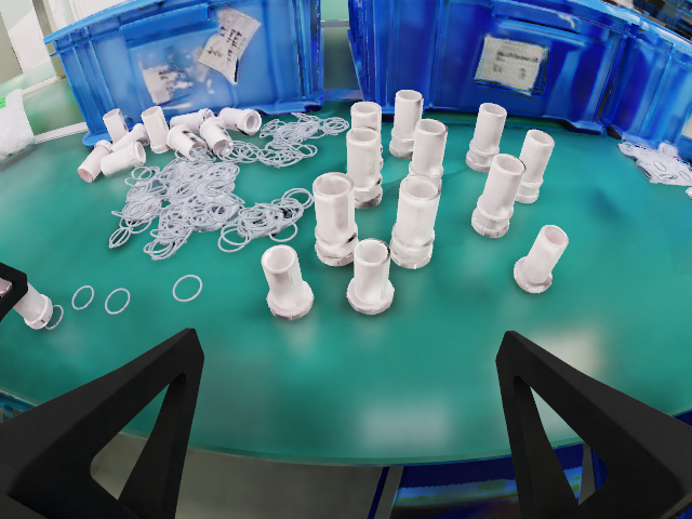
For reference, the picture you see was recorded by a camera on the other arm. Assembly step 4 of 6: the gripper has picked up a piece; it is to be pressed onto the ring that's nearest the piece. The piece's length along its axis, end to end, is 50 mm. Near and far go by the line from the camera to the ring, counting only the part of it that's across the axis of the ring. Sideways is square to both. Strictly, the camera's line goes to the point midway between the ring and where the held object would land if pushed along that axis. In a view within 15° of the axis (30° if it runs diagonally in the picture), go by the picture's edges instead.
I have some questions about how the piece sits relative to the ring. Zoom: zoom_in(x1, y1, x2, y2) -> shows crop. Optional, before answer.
zoom_in(0, 260, 110, 370)
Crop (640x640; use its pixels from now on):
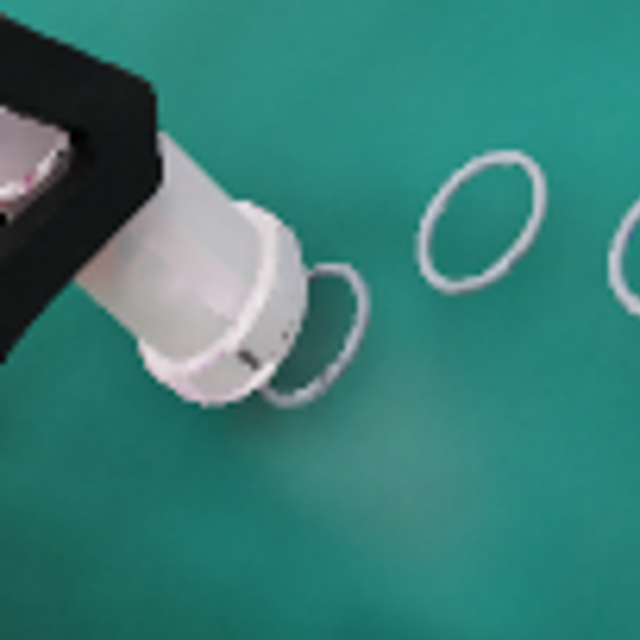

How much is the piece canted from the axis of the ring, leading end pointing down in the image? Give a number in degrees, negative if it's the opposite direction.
-1

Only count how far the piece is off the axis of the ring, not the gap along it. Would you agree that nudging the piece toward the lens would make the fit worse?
No

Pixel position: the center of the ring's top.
(306, 330)

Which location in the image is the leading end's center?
(247, 326)

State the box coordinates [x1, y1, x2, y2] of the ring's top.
[249, 260, 364, 403]

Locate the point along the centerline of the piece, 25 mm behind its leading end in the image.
(143, 230)

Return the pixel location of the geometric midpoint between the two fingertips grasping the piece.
(103, 132)

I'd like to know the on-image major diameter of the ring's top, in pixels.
158

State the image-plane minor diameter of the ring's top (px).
94

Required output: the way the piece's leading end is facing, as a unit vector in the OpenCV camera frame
[0.04, 0.62, 0.78]

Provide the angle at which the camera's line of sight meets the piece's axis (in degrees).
56

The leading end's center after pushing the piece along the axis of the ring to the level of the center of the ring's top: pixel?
(263, 340)
